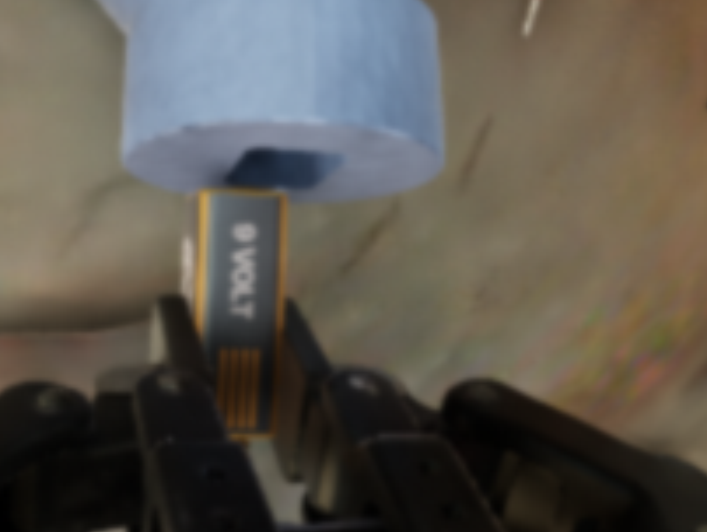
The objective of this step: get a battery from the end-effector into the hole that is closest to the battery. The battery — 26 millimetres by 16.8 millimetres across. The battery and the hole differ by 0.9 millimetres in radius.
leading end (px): (233, 195)
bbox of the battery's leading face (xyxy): [183, 188, 291, 201]
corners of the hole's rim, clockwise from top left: (248, 146), (354, 154), (311, 189), (221, 183)
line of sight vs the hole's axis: 75.7°
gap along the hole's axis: 2.9 mm
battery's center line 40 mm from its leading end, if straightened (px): (225, 402)
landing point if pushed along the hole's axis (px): (233, 180)

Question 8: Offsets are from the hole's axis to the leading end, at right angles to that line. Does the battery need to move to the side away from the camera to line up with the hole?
No

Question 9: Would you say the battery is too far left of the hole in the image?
Yes

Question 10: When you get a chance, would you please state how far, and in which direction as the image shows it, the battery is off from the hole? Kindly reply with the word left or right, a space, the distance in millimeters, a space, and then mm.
left 9.4 mm

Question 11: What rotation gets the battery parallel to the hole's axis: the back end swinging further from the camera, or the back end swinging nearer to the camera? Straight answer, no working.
nearer

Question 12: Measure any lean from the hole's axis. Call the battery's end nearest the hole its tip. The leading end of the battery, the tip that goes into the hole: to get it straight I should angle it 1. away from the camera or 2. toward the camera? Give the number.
1

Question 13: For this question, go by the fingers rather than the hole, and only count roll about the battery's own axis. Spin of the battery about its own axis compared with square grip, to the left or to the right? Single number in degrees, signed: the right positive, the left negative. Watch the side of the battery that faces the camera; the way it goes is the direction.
-0.6

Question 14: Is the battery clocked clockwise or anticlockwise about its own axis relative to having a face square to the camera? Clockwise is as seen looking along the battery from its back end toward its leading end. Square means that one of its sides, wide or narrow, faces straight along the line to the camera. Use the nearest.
clockwise
